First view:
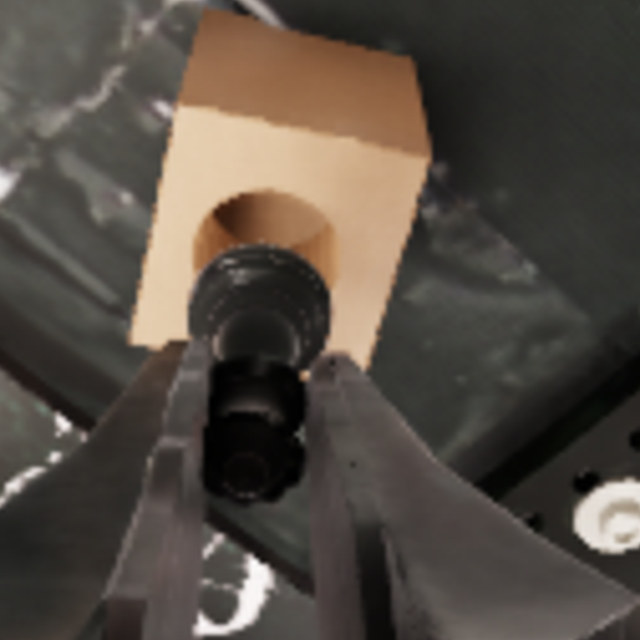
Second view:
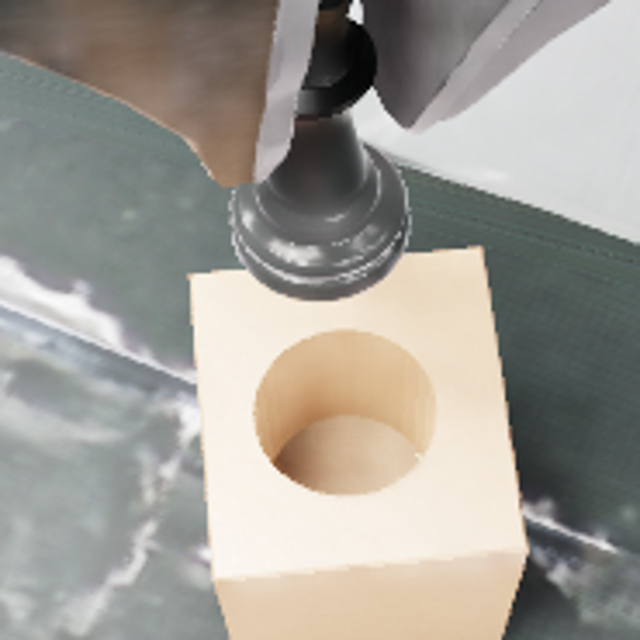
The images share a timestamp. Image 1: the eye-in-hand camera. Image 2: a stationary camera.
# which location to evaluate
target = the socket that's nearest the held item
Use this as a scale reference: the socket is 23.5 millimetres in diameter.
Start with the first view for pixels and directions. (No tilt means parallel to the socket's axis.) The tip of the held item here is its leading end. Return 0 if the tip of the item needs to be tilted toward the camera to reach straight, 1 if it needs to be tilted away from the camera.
0

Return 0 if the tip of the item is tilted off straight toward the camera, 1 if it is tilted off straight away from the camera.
1

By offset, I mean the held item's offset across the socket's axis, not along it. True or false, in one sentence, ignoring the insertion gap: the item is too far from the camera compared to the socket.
False, it is not too far from the camera.
